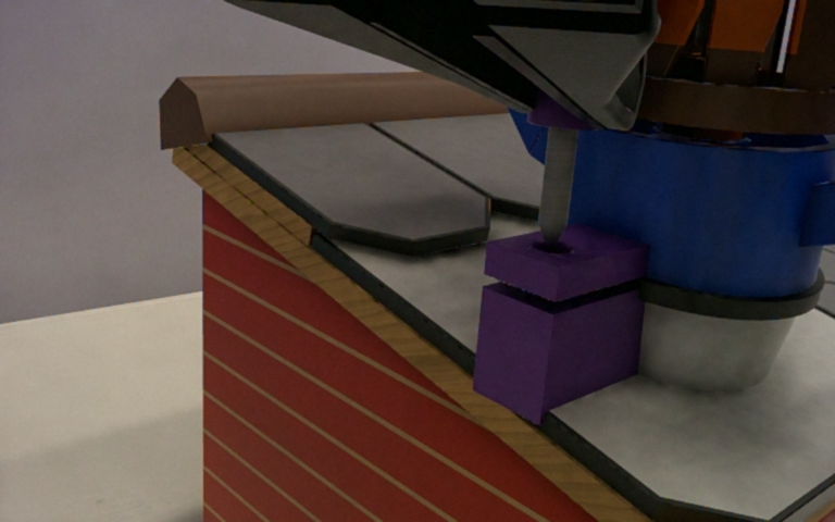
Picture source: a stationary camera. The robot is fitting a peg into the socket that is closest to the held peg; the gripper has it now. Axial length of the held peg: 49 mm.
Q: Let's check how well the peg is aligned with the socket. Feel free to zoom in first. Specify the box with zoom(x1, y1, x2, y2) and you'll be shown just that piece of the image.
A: zoom(420, 60, 660, 300)
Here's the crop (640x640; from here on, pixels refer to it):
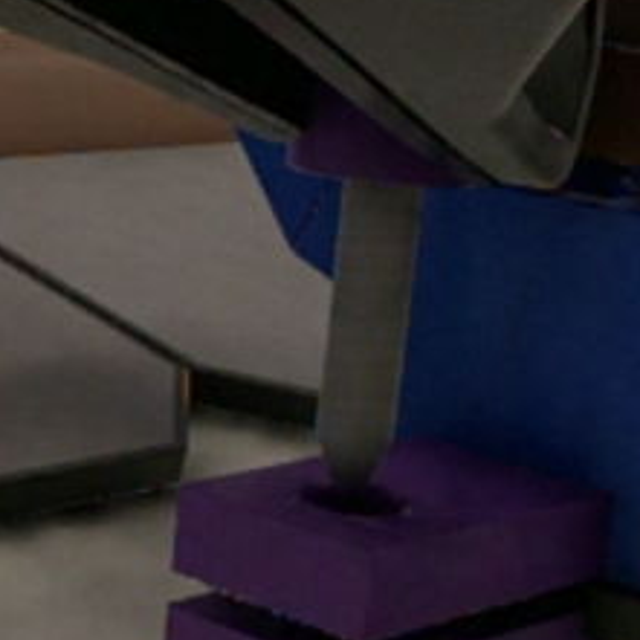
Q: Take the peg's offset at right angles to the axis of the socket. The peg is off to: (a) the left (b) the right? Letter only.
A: a
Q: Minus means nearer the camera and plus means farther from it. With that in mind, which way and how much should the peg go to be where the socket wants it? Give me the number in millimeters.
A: +2.3 mm
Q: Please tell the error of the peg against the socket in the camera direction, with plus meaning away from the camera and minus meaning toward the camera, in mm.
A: -2.3 mm
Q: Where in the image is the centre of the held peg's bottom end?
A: (348, 484)
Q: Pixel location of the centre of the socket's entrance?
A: (354, 497)
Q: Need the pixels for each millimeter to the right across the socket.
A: 12.7
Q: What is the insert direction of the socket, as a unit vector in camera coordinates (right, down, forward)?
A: [-0.07, 0.95, 0.30]
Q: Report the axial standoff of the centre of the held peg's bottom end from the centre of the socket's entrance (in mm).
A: 1.7 mm
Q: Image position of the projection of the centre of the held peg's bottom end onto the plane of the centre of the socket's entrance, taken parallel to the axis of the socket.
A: (345, 504)
